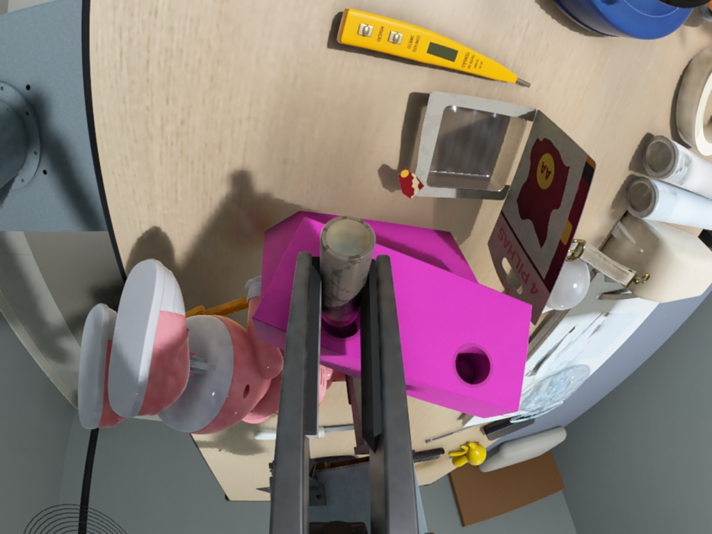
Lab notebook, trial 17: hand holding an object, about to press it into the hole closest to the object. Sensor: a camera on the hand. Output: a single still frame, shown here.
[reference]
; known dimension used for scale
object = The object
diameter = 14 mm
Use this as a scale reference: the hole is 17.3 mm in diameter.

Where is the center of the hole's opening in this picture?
(341, 318)
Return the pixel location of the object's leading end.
(339, 310)
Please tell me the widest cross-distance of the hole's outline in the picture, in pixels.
42 px
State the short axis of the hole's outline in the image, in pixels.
39 px
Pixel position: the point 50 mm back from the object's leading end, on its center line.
(348, 237)
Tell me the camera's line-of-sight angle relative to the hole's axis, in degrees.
21.0°
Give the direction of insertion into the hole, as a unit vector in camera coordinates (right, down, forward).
[-0.16, 0.47, 0.87]
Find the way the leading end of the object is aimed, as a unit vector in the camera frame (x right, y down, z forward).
[-0.09, 0.48, 0.87]
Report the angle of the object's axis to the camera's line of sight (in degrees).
21.7°
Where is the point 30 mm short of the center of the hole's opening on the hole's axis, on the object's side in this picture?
(353, 287)
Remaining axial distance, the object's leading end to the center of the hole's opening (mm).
11.5 mm
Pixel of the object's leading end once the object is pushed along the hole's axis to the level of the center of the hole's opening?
(335, 320)
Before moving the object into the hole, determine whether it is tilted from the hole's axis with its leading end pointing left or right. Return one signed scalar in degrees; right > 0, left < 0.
4.2
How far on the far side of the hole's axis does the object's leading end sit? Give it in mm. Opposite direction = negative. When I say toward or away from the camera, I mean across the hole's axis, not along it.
-2.1
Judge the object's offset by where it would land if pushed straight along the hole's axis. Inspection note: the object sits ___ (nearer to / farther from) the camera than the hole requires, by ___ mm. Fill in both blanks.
Nearer to, 2.1 mm
